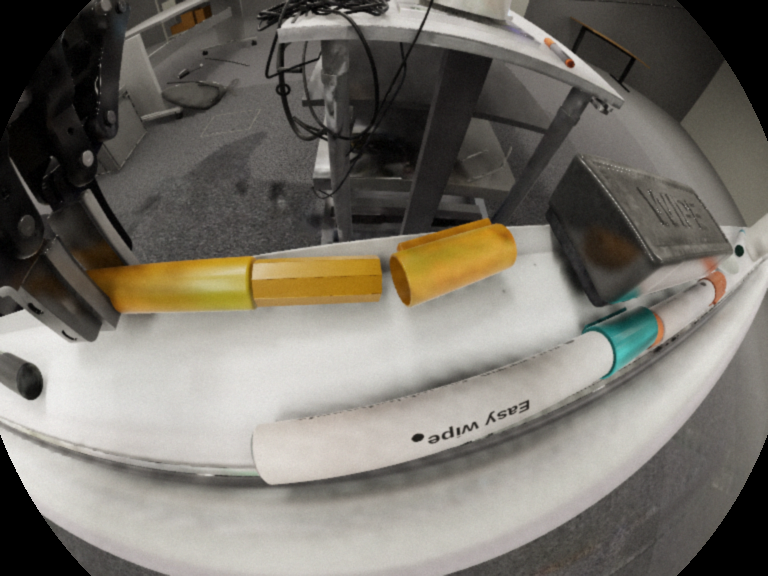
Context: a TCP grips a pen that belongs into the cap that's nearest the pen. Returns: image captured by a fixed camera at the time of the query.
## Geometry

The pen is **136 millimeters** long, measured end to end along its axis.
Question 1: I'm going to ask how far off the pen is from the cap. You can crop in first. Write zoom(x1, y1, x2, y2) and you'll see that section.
zoom(240, 200, 460, 420)
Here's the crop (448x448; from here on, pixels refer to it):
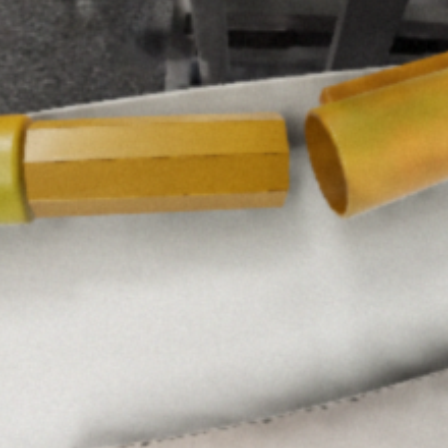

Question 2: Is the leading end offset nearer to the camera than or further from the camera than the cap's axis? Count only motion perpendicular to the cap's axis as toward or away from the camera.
Further
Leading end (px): (279,159)
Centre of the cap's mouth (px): (325,165)
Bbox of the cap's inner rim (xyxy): [305, 115, 347, 214]
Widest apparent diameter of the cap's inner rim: 104 px
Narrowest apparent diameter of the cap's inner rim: 28 px
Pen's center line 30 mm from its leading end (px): (72,167)
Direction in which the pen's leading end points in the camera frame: [0.98, -0.04, 0.21]
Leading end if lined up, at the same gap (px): (291,176)
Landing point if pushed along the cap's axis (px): (312,148)
